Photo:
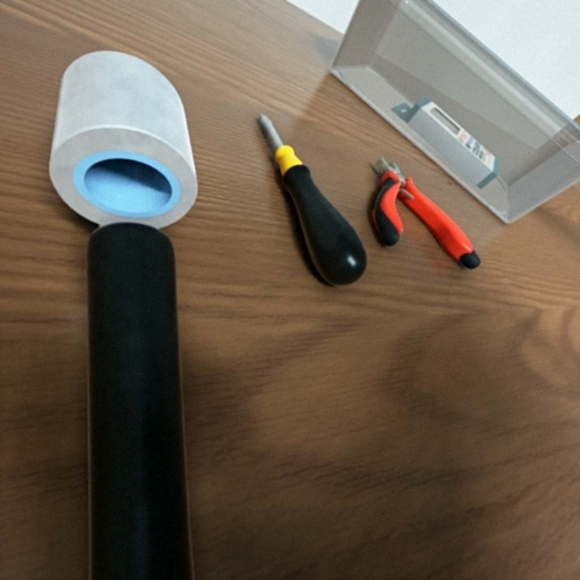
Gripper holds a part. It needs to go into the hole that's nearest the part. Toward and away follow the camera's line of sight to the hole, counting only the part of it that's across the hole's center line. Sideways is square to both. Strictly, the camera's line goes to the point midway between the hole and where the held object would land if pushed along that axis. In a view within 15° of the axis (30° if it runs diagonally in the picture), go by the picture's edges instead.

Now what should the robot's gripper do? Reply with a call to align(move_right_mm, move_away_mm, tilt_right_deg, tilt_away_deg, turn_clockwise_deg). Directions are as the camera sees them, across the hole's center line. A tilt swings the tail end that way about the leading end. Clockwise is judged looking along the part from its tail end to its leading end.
align(-0.1, -1.1, 0, -5, 0)

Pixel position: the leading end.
(132, 235)

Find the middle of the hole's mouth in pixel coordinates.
(130, 187)

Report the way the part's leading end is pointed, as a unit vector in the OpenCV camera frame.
[-0.22, -0.89, 0.39]

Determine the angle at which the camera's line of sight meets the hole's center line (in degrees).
42 degrees

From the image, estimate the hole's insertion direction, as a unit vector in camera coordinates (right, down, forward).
[-0.27, -0.85, 0.46]

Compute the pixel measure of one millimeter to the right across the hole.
4.1

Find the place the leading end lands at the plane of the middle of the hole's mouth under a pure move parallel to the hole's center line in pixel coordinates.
(131, 191)

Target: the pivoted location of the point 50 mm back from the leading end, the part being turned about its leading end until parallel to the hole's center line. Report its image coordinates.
(141, 449)
